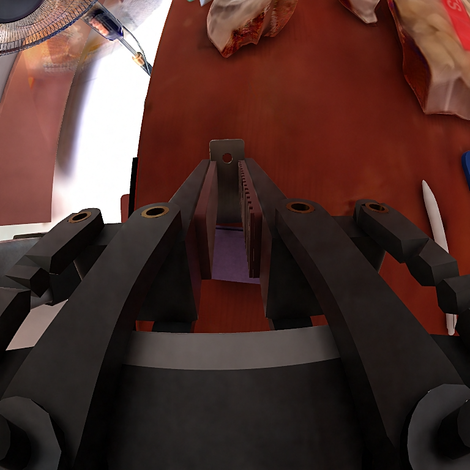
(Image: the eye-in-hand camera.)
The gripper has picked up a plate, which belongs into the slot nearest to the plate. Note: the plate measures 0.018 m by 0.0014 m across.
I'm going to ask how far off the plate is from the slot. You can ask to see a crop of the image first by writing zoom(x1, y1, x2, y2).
zoom(160, 120, 320, 280)
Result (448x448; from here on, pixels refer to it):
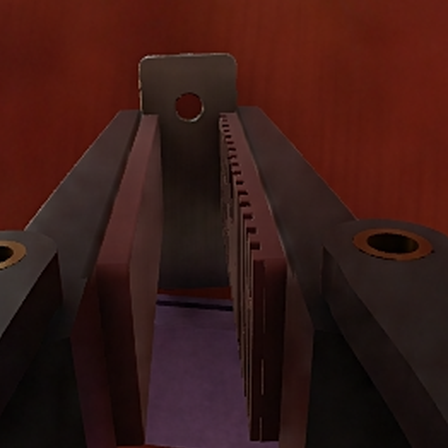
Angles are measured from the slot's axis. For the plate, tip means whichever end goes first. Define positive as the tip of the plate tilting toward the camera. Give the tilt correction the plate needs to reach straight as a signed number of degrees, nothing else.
4
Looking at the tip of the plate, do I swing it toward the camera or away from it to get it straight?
Toward
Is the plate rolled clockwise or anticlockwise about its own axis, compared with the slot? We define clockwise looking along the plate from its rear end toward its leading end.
anticlockwise
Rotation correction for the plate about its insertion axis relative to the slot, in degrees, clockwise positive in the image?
+12
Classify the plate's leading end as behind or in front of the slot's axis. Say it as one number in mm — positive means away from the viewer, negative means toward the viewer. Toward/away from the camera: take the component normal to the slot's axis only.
5.1
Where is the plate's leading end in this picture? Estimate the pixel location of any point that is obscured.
(195, 287)
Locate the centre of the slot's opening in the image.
(198, 305)
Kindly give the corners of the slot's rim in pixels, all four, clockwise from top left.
(153, 299), (246, 307), (244, 312), (150, 304)
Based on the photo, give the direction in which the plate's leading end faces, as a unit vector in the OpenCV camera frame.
[0.03, 0.87, 0.49]
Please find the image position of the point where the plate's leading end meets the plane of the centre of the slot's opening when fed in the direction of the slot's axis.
(195, 296)
